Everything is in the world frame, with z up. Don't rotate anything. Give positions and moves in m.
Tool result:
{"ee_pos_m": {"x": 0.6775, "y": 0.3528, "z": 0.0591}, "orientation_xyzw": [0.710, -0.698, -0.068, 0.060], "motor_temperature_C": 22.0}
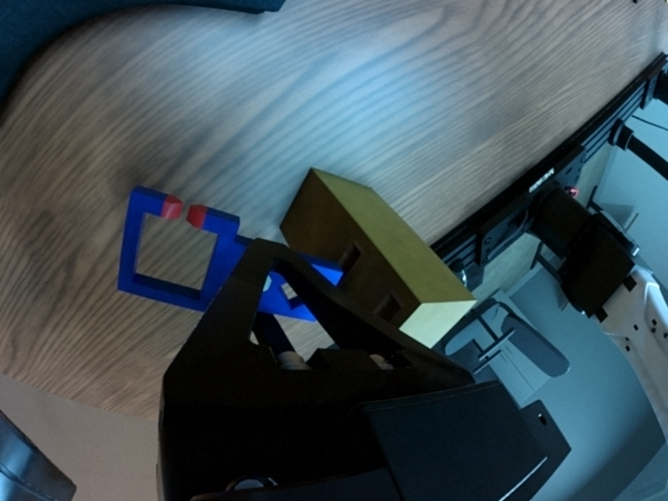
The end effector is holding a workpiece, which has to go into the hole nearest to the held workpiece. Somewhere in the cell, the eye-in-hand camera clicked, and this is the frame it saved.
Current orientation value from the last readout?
[0.710, -0.698, -0.068, 0.060]
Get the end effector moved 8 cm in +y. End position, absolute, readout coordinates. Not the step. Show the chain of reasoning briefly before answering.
Now at {"x": 0.6775, "y": 0.3528, "z": 0.0591}
Move by {"x": 0.0000, "y": 0.0800, "z": 0.0000}
x: 0.6775 + 0.0000 = 0.6775
y: 0.3528 + 0.0800 = 0.4328
z: 0.0591 + 0.0000 = 0.0591
Answer: {"x": 0.6775, "y": 0.4328, "z": 0.0591}
